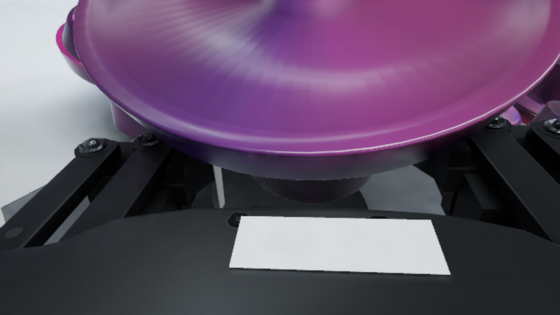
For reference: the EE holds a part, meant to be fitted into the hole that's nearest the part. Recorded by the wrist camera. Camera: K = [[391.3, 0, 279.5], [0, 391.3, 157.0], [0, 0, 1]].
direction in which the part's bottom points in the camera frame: [0.07, 0.61, 0.79]
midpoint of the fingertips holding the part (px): (312, 105)

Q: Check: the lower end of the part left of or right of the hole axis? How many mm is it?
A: 0.4 mm right
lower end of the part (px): (311, 145)
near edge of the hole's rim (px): (272, 259)

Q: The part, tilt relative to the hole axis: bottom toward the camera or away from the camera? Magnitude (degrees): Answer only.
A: 18° away

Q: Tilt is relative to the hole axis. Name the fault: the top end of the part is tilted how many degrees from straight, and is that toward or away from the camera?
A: 18 degrees toward the camera
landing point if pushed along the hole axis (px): (294, 197)
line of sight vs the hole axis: 48°
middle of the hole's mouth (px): (292, 198)
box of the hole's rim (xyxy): [212, 148, 369, 264]
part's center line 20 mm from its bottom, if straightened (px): (333, 77)

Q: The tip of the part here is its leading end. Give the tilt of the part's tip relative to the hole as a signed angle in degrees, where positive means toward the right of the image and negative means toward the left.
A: +12°
